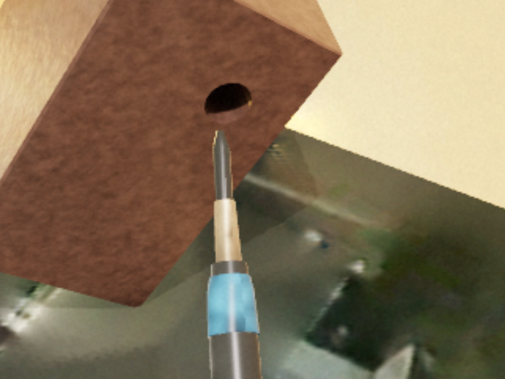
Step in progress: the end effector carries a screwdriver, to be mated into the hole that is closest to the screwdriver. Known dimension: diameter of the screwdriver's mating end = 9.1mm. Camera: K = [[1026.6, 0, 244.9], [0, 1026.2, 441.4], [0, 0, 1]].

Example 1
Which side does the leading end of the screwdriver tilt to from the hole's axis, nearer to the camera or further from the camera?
nearer
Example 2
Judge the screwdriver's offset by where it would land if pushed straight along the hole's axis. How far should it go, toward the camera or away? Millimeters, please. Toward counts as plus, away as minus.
-7.7 mm
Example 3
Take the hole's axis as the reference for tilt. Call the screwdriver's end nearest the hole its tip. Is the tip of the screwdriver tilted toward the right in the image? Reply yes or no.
yes
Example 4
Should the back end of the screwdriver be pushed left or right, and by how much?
Right, 16.4°
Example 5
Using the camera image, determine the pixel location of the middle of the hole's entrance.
(228, 103)
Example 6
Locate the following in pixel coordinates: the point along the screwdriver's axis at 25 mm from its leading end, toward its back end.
(227, 242)
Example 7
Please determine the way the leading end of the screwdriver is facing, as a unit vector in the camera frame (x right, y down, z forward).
[-0.07, -1.00, 0.05]
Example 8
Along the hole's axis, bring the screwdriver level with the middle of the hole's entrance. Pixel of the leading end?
(203, 85)
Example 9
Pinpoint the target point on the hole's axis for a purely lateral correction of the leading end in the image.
(245, 149)
